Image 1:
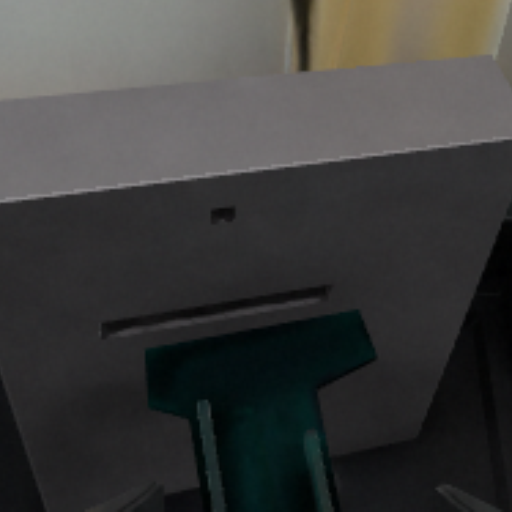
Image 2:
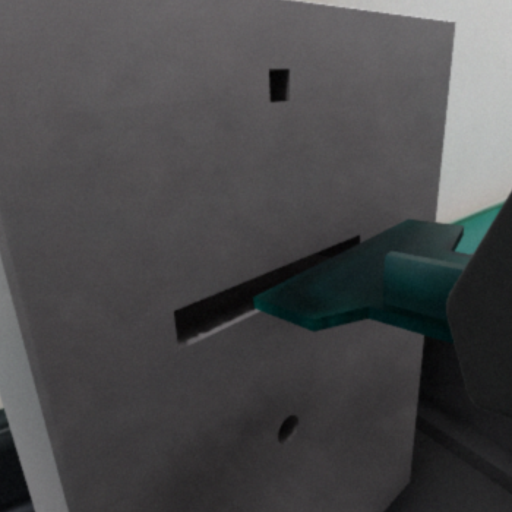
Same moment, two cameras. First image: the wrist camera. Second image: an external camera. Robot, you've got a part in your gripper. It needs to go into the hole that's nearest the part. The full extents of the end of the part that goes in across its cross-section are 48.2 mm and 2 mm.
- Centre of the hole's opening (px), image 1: (220, 311)
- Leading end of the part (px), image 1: (254, 328)
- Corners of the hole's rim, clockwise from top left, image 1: (98, 323), (333, 284), (330, 300), (101, 339)
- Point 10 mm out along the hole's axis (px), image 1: (226, 352)
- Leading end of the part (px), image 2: (340, 256)
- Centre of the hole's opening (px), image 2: (284, 282)
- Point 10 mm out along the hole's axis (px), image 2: (326, 295)
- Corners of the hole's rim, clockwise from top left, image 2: (173, 311), (360, 234), (359, 263), (178, 350)
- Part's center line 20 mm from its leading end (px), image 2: (449, 281)
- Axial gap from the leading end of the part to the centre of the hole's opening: 8.5 mm
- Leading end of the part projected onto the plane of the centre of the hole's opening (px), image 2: (304, 248)
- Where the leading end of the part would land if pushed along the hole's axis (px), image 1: (248, 293)
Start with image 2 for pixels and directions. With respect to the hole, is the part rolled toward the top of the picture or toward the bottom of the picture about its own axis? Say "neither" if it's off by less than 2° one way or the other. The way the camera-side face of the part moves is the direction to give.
Down
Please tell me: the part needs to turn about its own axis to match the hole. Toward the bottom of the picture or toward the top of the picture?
Up
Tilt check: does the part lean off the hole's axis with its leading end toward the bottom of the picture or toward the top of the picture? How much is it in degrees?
Up, 1°
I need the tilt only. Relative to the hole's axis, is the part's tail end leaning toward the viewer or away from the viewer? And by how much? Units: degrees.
Away, 1°
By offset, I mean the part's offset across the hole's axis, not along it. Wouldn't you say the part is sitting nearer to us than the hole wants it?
No
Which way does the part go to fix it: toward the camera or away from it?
Toward the camera, 3.4 mm.
